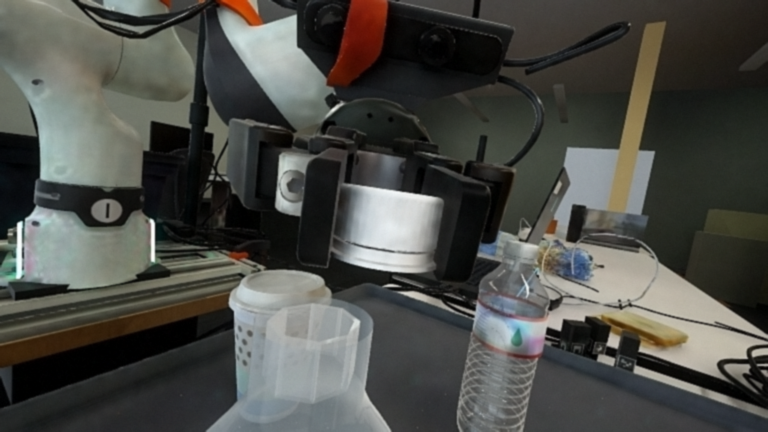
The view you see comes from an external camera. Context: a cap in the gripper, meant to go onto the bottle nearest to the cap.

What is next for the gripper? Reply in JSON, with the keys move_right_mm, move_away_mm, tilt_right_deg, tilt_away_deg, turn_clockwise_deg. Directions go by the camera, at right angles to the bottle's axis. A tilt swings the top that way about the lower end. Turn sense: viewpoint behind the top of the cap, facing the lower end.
{"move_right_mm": -13.8, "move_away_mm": -3.0, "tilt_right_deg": -1, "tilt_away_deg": -1, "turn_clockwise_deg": 0}
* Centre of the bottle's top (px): (315, 321)
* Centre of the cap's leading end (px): (381, 257)
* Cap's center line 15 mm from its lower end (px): (390, 196)
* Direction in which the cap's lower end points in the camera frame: [-0.15, 0.98, 0.09]
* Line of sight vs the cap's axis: 77 degrees
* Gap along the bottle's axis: 16.4 mm
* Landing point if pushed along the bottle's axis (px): (373, 321)
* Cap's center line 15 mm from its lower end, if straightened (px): (389, 196)
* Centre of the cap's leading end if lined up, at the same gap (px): (323, 253)
